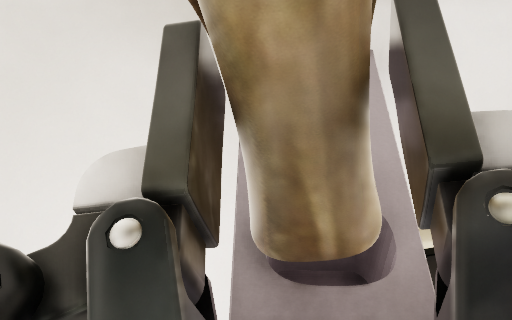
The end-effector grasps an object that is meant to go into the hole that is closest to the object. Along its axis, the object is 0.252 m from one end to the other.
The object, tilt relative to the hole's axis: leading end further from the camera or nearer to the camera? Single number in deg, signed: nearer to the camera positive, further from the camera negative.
-11
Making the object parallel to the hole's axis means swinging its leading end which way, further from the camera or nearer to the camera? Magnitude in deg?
nearer, 11°
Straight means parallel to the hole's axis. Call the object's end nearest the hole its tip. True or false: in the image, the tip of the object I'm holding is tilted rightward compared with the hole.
True
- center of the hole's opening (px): (329, 240)
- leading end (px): (315, 218)
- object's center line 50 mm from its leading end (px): (296, 82)
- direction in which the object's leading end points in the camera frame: [0.15, 0.59, 0.79]
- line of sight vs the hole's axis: 38°
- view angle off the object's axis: 30°
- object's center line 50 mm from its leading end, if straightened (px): (333, 53)
